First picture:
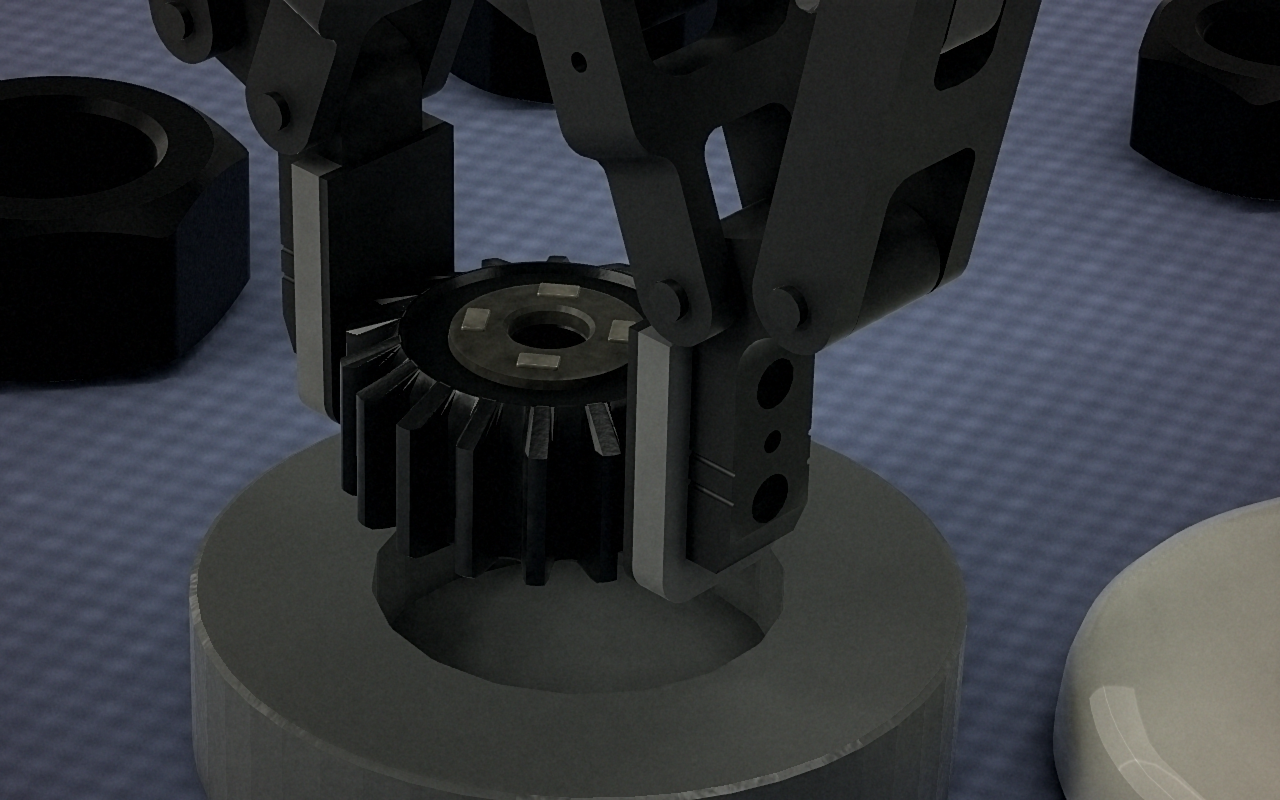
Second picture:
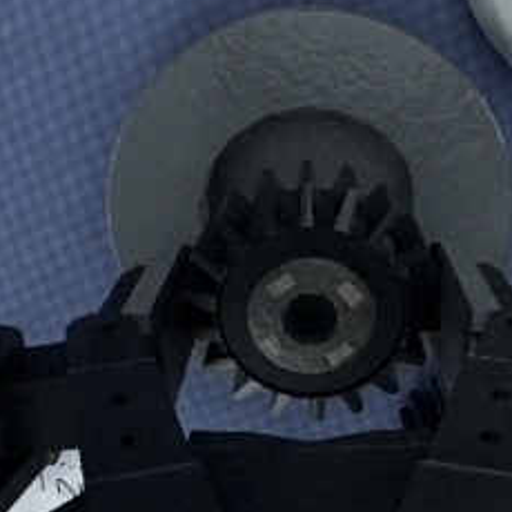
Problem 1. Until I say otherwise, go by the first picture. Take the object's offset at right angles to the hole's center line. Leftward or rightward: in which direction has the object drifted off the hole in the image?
Leftward

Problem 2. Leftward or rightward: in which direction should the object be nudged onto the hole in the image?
Rightward

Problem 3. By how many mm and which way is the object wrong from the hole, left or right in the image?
4.7 mm left

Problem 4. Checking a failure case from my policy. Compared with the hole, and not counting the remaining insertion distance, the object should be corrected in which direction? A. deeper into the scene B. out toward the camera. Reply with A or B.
A
